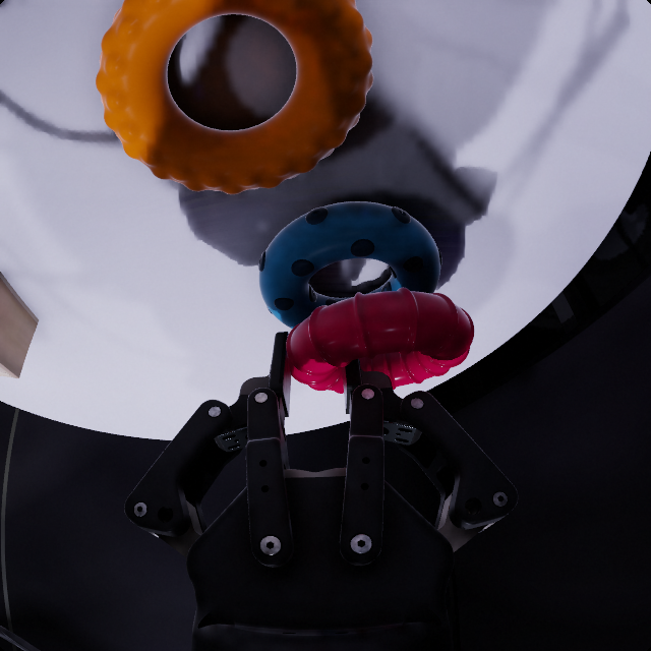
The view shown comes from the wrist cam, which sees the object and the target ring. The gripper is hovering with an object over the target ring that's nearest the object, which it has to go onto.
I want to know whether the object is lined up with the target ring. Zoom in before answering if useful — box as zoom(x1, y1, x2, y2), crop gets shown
zoom(210, 150, 540, 480)
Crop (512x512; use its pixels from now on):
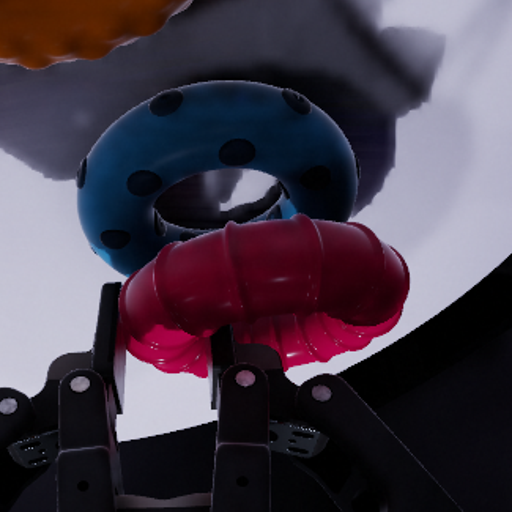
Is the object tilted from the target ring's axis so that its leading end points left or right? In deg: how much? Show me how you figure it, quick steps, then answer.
Leading end at (258, 272)
20 mm back along its center line: (267, 330)
If it were straight, that would be at (268, 326)
The difference has a component of 1.9 px left
At about 3.16 px/mm, that's 1.9 / 3.16 = 0.6 mm
Its back end leans asin(0.6 / 20) = 2° that way, so its leading end points right
So: 2° right
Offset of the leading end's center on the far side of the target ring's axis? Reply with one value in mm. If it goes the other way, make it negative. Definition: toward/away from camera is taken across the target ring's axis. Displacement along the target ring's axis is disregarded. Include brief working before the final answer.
Leading end at (258, 272), target ring at (225, 236)
Gap along the axis ≈ 7.7 mm
Pushed straight on, it lands at (254, 254)
Its miss has a component of 23.0 px farther from the camera
Scale that way ≈ 1.72 px/mm
Offset = 23.0 / 1.72 = 13.4 mm
So: 13.4
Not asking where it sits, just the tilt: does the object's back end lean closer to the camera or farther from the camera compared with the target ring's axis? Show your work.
If it were straight, the object would be seen about 59° from end-on
It's seen about 67° from end-on
Its back end leans 67 - 59 = 8° farther from the camera, so its leading end points closer to the camera
So: farther
